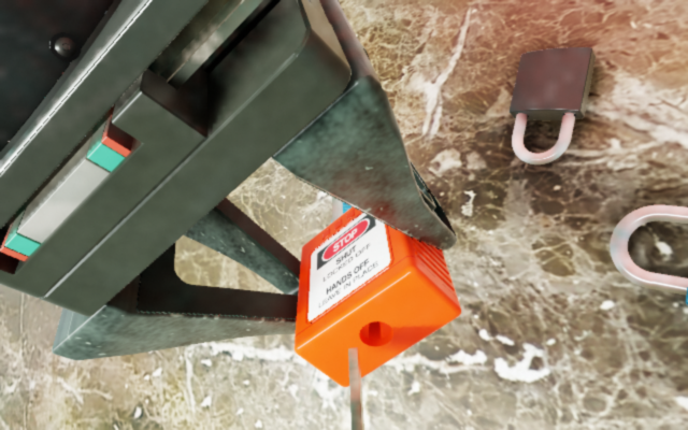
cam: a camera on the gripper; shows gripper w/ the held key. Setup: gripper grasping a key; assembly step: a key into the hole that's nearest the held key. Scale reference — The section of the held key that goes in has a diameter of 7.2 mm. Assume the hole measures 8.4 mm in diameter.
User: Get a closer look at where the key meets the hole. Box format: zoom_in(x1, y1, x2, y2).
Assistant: zoom_in(270, 250, 450, 430)
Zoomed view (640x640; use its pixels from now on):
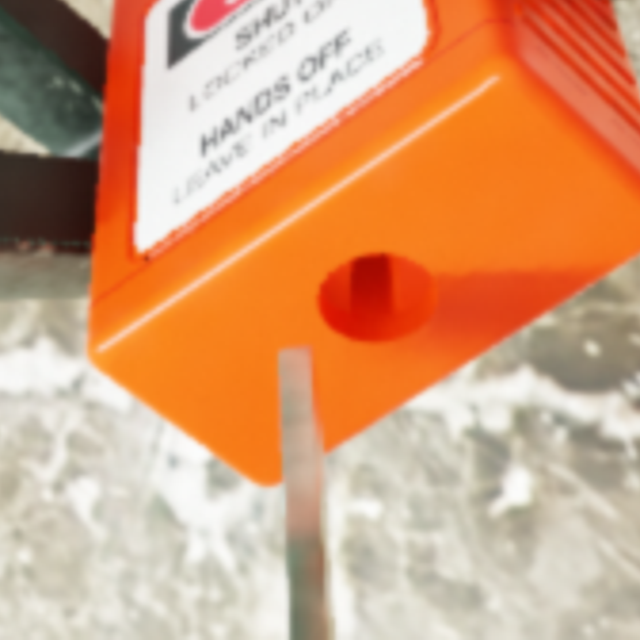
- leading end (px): (298, 360)
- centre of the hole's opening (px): (377, 298)
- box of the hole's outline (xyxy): [317, 253, 438, 342]
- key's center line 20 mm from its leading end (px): (311, 609)
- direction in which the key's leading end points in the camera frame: [-0.02, -0.46, 0.89]
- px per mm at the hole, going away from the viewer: 10.6
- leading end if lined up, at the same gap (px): (384, 357)
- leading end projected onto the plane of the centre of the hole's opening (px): (295, 301)
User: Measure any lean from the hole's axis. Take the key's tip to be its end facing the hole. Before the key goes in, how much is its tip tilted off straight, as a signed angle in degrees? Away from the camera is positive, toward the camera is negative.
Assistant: +4°
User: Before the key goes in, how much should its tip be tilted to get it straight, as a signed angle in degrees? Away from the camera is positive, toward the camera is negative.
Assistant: -4°
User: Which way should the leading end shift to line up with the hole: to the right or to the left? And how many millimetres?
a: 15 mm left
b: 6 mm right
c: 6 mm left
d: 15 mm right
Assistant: b
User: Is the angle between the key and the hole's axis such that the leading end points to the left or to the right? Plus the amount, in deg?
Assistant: 0°
